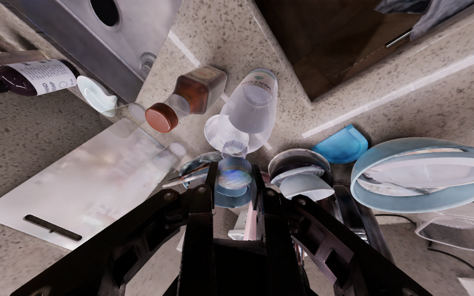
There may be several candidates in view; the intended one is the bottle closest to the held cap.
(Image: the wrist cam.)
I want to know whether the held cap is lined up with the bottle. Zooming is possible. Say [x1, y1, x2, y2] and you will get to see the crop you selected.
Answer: [190, 120, 290, 220]
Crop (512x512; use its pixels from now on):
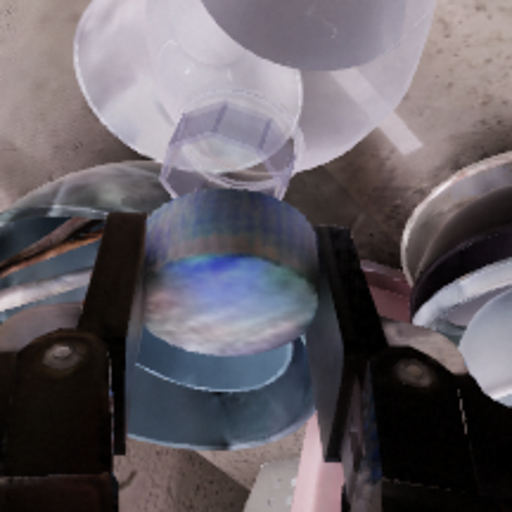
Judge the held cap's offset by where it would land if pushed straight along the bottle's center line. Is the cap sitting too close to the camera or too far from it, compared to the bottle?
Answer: Too close
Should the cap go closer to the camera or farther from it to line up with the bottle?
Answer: Farther
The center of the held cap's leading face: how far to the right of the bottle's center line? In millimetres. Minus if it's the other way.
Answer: +6
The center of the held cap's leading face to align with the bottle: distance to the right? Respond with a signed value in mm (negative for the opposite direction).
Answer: -6
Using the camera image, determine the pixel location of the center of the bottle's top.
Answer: [221, 183]
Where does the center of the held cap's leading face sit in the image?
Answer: [228, 245]
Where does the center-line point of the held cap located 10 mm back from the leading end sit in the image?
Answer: [227, 290]
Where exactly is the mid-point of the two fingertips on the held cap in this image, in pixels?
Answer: [226, 263]
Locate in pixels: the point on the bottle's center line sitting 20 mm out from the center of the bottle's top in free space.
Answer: [193, 255]
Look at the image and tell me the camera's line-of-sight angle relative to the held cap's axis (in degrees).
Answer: 52 degrees
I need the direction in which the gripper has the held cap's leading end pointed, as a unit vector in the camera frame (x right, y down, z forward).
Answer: [0.01, -0.69, 0.72]
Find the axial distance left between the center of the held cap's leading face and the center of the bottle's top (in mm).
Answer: 17 mm
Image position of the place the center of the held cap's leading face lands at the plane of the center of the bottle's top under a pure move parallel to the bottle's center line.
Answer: [250, 183]
